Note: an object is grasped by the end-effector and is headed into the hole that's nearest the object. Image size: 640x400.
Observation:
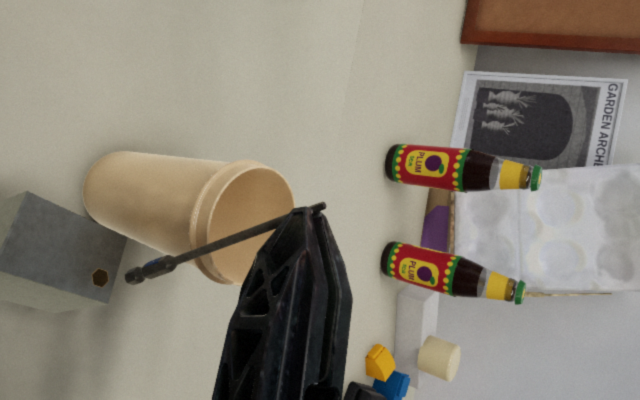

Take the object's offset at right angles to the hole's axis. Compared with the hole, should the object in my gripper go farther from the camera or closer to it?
It should go closer to the camera.
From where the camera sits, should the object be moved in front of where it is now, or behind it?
in front
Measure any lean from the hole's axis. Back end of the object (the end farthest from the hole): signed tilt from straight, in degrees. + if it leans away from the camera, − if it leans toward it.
-2°
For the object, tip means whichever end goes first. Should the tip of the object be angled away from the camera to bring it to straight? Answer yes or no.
no
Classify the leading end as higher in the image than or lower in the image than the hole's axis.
lower
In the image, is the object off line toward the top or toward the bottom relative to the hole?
Toward the bottom
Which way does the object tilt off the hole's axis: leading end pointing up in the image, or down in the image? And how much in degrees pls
6° down
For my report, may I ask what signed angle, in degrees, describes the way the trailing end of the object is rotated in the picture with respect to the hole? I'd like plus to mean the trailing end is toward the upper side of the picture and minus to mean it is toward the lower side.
+6°
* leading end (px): (130, 277)
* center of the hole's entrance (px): (100, 277)
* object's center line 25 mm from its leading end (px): (169, 263)
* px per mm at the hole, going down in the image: 2.3
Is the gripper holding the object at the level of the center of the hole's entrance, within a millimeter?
no
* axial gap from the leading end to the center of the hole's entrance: 14 mm
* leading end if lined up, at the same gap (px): (121, 273)
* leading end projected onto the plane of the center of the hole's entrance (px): (109, 282)
